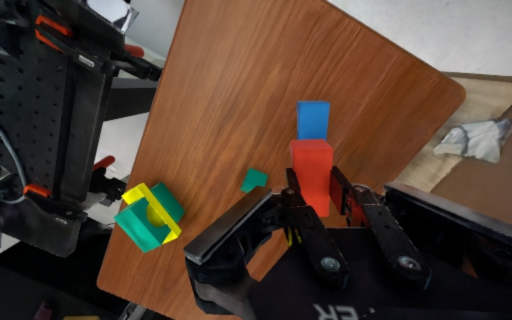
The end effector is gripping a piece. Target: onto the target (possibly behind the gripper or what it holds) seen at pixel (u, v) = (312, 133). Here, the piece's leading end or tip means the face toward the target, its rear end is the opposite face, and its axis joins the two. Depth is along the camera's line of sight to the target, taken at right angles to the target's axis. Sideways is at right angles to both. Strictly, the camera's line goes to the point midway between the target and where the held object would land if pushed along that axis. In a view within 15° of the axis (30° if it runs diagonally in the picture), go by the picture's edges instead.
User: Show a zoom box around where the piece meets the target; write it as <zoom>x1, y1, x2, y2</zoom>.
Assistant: <zoom>230, 50, 410, 230</zoom>
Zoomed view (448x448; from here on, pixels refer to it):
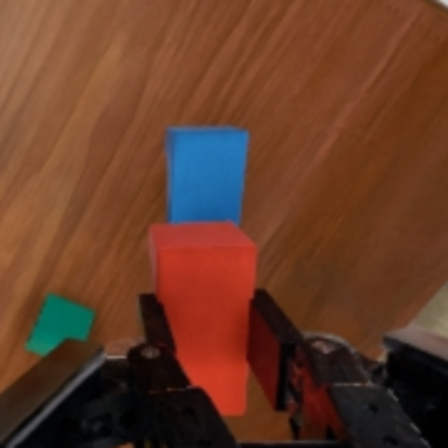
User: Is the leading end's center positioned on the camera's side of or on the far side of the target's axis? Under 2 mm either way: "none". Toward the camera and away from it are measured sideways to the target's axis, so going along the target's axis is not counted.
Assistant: Far side
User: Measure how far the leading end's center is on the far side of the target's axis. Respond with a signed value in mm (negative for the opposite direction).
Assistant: 18.7
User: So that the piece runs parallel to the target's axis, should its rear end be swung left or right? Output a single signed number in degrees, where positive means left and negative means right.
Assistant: 0
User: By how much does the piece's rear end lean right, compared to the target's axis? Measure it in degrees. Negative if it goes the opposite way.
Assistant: 0
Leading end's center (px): [188, 300]
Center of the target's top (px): [206, 207]
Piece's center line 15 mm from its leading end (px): [195, 317]
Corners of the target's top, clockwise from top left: [173, 131], [250, 130], [235, 277], [166, 276]
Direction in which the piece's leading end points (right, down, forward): [0.06, -0.35, 0.93]
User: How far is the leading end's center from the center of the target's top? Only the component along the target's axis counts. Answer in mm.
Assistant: Hard to tell from this far: about 21 to 44 mm. A closer look would help.
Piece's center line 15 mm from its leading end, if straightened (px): [195, 317]
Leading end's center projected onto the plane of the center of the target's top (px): [177, 272]
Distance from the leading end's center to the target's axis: 29.7 mm
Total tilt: 1 degree
